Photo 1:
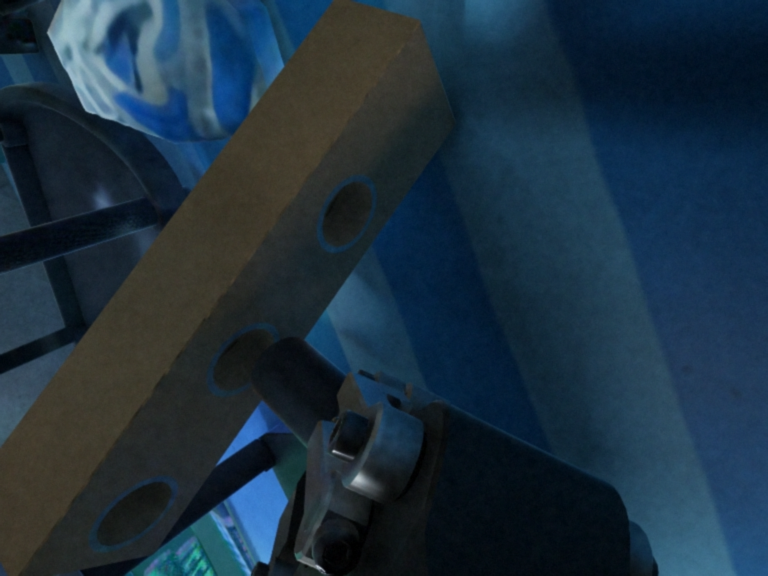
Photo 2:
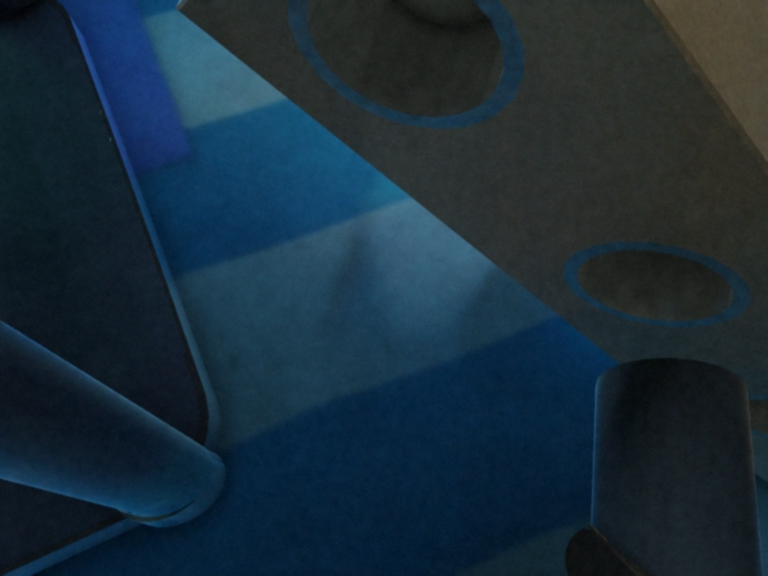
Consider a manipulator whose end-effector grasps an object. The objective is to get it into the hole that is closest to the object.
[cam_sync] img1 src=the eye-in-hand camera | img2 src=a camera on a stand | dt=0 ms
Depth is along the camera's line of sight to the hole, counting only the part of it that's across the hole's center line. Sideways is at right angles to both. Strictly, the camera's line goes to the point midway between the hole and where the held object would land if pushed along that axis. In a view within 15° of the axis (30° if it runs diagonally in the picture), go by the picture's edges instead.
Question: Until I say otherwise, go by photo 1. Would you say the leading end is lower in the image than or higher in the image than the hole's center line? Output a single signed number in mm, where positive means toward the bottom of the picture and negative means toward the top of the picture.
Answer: -7.0
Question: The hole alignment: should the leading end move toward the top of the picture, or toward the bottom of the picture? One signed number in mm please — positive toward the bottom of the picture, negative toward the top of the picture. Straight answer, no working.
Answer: 7.0
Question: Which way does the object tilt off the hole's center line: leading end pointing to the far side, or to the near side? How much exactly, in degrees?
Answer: Far side, 11°
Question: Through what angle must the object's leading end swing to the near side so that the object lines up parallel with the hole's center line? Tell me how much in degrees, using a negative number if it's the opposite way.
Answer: 11
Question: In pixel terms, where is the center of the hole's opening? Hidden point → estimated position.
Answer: (245, 360)
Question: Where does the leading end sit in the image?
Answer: (282, 367)
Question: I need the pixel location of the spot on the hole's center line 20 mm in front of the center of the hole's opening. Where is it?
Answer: (277, 388)
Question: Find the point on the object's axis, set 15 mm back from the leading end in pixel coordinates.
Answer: (304, 389)
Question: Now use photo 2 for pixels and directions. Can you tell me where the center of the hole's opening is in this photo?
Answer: (651, 288)
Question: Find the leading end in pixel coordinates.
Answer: (668, 389)
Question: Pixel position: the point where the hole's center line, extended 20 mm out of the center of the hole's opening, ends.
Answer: (633, 380)
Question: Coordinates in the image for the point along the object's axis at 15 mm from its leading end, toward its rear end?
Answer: (670, 465)
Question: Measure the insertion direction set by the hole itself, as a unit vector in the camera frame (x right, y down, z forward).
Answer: [0.31, -0.88, 0.37]
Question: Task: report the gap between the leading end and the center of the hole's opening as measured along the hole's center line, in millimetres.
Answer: 18.4 mm
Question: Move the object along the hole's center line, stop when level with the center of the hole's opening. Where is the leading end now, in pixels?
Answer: (683, 305)
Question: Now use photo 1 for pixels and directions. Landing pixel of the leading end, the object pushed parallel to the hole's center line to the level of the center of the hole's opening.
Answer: (252, 342)
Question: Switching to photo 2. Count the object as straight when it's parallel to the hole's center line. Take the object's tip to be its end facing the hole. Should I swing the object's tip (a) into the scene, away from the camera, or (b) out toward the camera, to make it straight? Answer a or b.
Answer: b
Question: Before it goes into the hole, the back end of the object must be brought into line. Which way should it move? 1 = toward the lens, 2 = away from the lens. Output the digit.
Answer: 2
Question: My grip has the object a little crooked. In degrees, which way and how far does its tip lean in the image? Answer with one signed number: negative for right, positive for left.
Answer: 9°
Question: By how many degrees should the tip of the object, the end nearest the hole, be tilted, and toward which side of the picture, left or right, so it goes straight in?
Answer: 9° to the right
